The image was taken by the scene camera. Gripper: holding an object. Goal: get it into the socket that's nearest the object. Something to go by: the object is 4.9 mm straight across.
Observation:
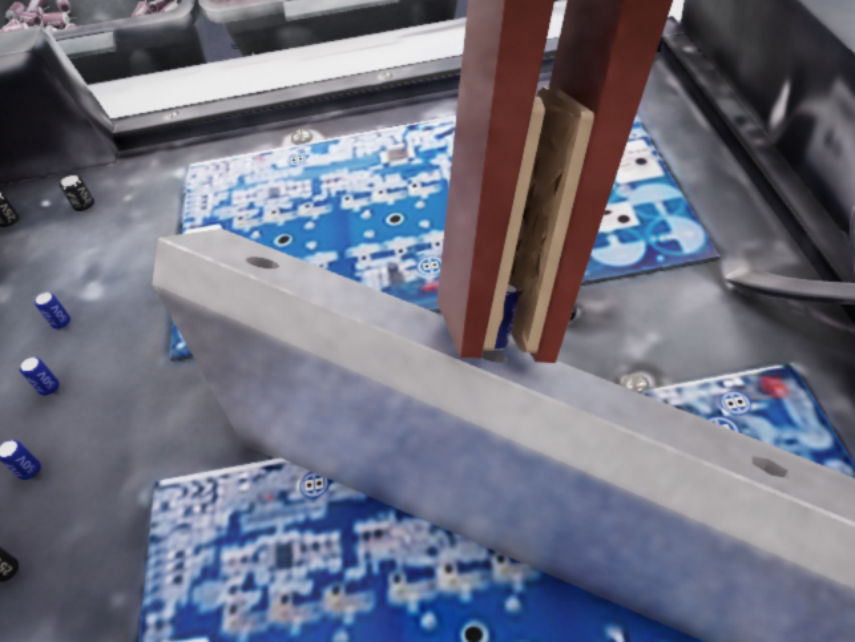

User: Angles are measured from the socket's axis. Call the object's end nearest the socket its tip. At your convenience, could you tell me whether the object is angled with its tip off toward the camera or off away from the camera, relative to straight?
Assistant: Away
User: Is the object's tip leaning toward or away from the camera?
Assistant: It's leaning away from the camera.
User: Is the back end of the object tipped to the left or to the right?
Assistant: left
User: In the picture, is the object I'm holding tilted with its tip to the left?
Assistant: No
